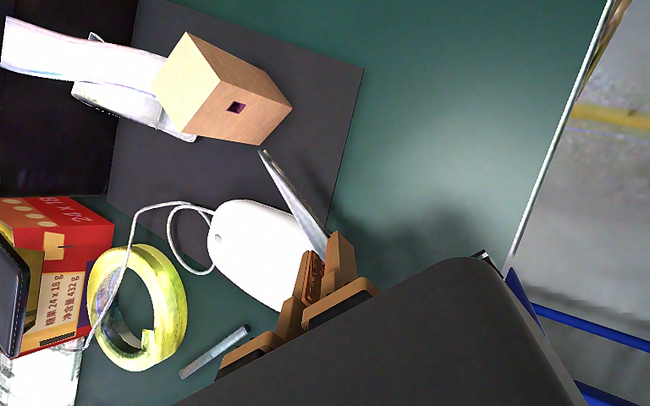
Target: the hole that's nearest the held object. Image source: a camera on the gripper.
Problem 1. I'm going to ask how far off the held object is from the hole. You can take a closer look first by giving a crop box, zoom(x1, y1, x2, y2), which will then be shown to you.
zoom(180, 50, 330, 200)
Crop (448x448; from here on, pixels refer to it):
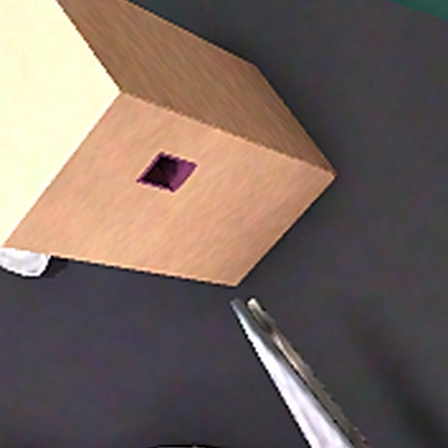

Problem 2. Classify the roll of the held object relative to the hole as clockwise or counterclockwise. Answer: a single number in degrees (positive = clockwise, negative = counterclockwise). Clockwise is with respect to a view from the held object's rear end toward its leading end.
2

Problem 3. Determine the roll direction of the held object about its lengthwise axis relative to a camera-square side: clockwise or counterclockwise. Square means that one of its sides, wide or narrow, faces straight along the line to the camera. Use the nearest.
counterclockwise

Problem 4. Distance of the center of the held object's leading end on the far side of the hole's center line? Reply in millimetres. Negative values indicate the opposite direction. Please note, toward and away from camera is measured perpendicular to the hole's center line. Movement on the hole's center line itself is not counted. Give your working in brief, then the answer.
Leading end at [243, 300], hole at [168, 173]
Gap along the axis ≈ 32.3 mm
Pushed straight in, it lands at [153, 171]
Its miss has a component of 9.1 px toward the camera
Scale that way ≈ 3.22 px/mm
Offset = 9.1 / 3.22 = 2.8 mm
Answer: -2.8

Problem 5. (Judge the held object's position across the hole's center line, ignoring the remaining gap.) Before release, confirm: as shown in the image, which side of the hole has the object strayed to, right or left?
Left

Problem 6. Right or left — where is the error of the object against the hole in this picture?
Left

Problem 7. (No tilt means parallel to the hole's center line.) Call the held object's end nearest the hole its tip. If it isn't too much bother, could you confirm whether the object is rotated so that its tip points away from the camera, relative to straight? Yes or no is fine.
No
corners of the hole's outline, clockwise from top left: [161, 155], [194, 166], [174, 189], [140, 180]
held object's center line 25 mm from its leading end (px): [319, 414]
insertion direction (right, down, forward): [-0.57, -0.79, 0.23]
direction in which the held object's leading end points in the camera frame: [-0.56, -0.83, 0.06]
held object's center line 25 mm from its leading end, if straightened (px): [318, 407]
